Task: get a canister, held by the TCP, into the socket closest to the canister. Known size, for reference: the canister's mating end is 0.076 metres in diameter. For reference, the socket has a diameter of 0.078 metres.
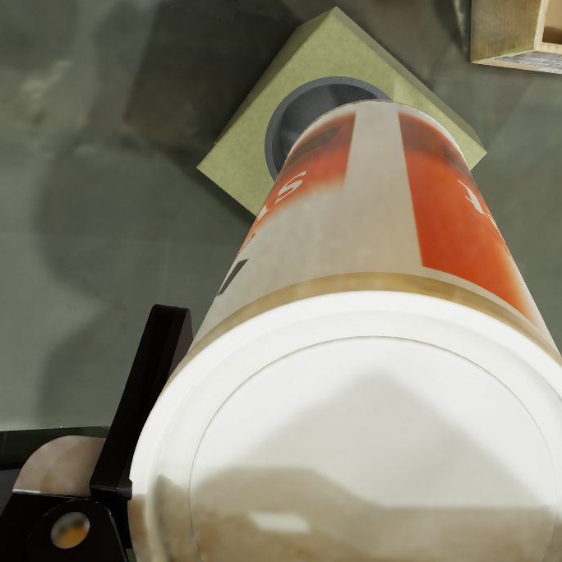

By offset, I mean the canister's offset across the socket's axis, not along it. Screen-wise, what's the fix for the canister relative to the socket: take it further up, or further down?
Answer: Take it further down on the screen.
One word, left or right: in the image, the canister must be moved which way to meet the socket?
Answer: left
